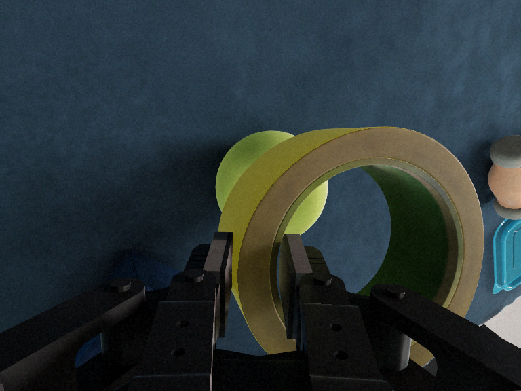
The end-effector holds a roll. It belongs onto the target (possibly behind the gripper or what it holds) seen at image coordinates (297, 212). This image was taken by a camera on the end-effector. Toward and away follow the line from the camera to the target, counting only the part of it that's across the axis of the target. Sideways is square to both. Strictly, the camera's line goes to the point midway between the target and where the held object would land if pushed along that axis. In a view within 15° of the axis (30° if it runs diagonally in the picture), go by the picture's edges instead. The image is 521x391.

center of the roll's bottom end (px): (322, 233)
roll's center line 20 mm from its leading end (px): (339, 243)
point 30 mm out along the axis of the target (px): (328, 242)
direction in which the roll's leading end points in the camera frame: [-0.24, -0.14, 0.96]
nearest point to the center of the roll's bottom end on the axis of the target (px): (314, 229)
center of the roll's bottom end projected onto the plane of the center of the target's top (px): (305, 216)
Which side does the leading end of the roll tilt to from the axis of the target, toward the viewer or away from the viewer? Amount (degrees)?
away, 20 degrees
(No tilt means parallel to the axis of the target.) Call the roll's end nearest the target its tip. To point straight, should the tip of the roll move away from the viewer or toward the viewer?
toward
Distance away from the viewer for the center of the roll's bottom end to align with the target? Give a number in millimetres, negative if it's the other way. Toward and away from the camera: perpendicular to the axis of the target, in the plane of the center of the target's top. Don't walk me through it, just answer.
-6
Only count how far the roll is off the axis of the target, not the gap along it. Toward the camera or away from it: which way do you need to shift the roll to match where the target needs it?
Toward
